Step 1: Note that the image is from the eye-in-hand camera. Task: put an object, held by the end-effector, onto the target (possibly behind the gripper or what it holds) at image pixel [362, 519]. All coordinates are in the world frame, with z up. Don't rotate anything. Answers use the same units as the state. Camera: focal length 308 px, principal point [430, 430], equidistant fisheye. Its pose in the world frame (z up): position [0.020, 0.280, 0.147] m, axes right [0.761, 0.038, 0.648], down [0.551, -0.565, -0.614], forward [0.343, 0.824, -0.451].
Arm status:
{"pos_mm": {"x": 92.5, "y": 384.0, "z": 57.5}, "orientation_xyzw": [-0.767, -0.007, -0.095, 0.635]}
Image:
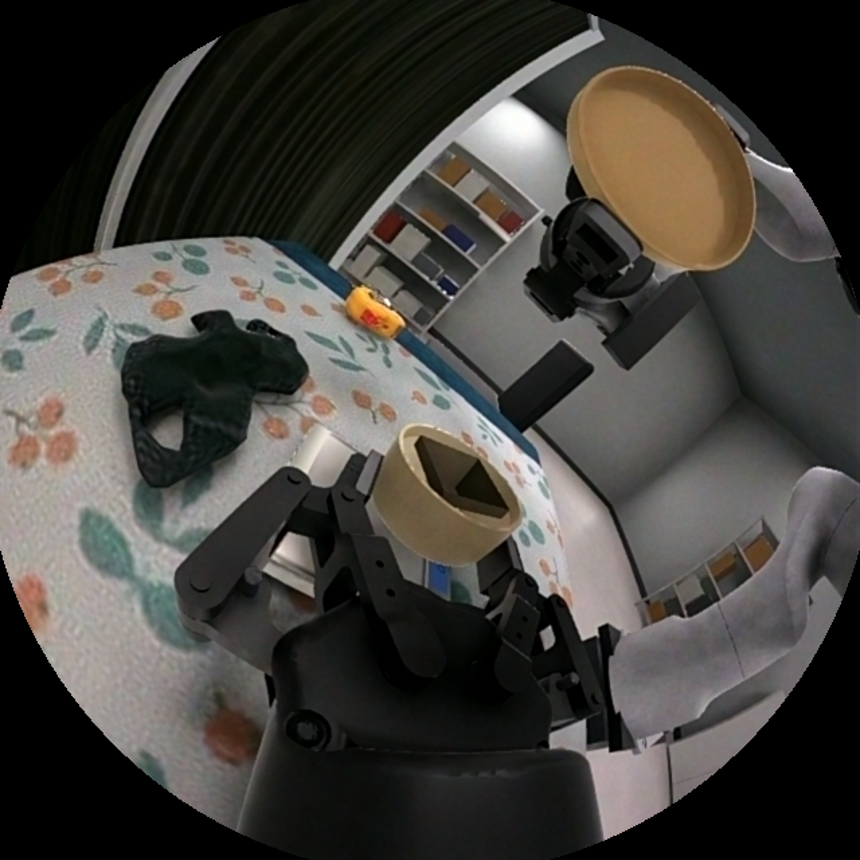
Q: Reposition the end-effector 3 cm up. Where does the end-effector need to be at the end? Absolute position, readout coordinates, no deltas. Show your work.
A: Now at {"x": 92.5, "y": 384.0, "z": 57.5}
Move by {"x": 0.0, "y": 0.0, "z": 30.0}
x: 92.5 + 0.0 = 92.5
y: 384.0 + 0.0 = 384.0
z: 57.5 + 30.0 = 87.5
Answer: {"x": 92.5, "y": 384.0, "z": 87.5}
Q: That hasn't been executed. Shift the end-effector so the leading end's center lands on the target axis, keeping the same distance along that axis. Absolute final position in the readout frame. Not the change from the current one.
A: {"x": 75.4, "y": 392.9, "z": 57.5}
